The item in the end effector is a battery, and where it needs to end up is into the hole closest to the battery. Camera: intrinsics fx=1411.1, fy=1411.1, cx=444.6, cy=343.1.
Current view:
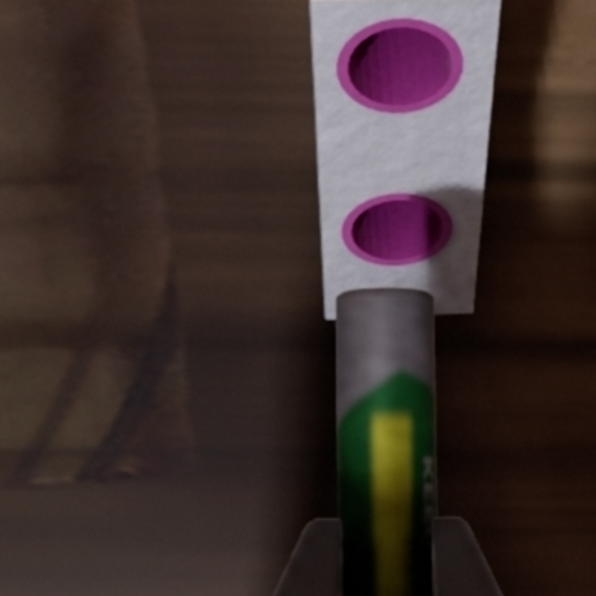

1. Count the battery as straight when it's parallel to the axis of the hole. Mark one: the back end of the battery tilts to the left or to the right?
left
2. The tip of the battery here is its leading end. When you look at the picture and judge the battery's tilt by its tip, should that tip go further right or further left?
The tip should go further left.
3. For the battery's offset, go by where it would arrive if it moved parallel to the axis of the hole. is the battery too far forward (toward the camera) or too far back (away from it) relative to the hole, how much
too far back, 5 mm
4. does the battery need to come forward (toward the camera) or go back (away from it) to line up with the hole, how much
forward, 5 mm
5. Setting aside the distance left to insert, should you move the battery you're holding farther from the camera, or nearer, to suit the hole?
Nearer
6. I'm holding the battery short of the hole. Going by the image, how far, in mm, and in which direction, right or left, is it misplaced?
4 mm, left
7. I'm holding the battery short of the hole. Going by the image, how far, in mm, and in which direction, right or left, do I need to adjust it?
4 mm, right
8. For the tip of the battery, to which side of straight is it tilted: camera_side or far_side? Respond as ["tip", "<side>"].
["tip", "camera_side"]
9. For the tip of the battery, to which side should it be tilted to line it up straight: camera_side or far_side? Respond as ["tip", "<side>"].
["tip", "far_side"]
